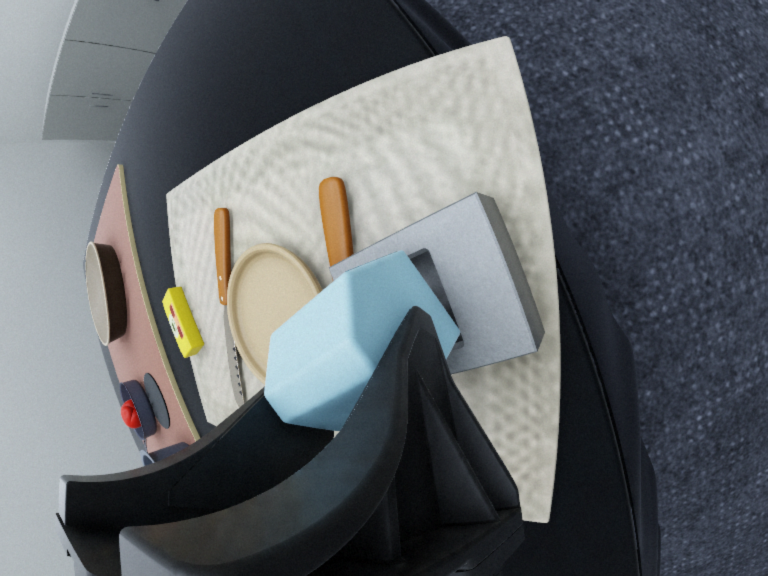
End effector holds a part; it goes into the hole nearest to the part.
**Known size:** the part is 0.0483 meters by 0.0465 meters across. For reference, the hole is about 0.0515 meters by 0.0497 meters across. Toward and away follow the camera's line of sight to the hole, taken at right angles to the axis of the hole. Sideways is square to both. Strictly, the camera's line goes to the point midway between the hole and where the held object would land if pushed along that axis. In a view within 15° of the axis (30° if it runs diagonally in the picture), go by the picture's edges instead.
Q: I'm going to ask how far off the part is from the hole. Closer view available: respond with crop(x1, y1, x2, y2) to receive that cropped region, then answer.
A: crop(260, 140, 640, 520)
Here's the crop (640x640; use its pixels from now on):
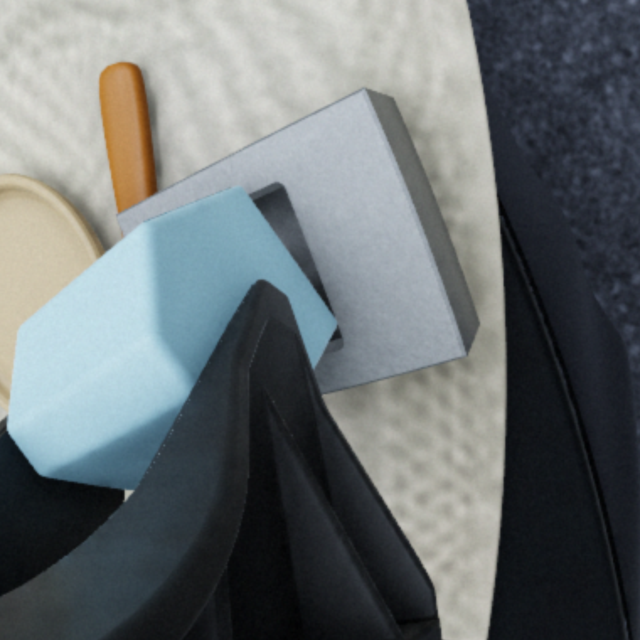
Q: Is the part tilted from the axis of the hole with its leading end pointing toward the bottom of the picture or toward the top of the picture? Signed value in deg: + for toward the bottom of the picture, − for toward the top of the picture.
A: -8
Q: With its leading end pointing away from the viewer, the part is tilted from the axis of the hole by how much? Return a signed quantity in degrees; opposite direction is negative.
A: +6
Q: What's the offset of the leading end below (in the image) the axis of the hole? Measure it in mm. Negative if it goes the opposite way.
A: -0.3
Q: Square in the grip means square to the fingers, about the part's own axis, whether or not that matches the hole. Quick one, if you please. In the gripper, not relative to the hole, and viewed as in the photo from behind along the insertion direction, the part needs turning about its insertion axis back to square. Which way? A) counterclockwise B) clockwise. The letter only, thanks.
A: B
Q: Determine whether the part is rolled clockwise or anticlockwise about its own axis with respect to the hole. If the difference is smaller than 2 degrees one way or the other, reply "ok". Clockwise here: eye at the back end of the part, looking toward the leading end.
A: Anticlockwise
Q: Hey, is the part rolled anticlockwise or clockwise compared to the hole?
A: Anticlockwise
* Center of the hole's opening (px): (244, 289)
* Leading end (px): (229, 295)
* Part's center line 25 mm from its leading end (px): (195, 324)
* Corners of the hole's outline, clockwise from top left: (154, 238), (281, 179), (346, 348), (211, 384)
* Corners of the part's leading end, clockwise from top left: (130, 268), (241, 182), (340, 323), (219, 393)
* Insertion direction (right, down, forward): [0.53, -0.15, 0.84]
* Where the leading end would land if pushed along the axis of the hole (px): (243, 289)
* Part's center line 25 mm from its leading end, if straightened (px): (180, 316)
